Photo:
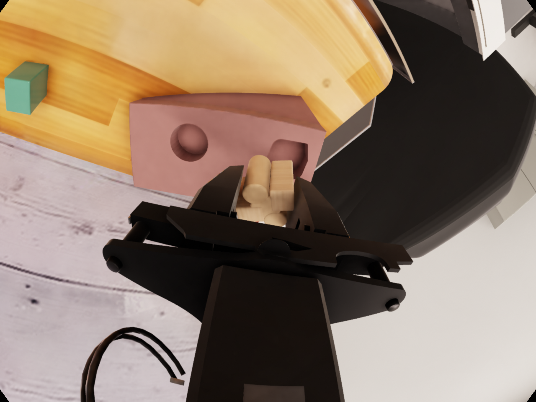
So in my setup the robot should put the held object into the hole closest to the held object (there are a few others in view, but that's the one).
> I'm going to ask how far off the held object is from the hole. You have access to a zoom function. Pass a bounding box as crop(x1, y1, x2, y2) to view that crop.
crop(210, 100, 340, 230)
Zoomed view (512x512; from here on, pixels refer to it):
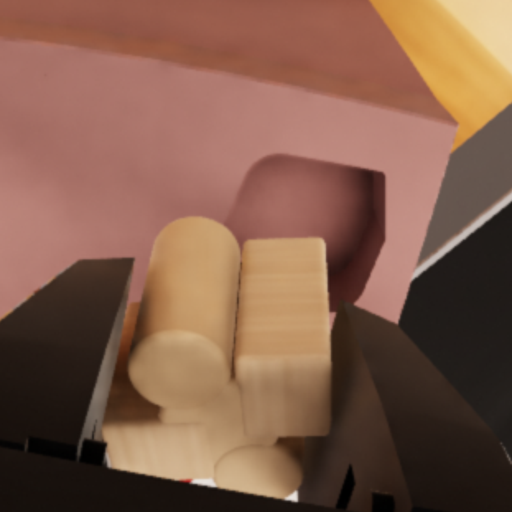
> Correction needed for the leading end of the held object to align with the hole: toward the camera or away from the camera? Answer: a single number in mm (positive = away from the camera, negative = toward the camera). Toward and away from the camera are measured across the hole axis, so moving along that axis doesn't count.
4
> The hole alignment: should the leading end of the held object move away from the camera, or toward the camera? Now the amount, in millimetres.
Away, 4 mm
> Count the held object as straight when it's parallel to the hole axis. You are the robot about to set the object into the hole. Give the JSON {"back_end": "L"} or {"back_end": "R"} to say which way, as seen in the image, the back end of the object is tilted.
{"back_end": "L"}
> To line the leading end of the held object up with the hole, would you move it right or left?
Right
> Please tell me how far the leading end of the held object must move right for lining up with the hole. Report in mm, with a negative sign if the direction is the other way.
13
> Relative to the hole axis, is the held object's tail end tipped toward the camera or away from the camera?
Away
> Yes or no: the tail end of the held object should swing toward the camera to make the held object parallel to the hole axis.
Yes
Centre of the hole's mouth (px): (302, 234)
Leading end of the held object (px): (227, 299)
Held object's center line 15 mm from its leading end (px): (221, 366)
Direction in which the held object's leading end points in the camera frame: [0.06, -0.67, 0.74]
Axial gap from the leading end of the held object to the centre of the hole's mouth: 31 mm
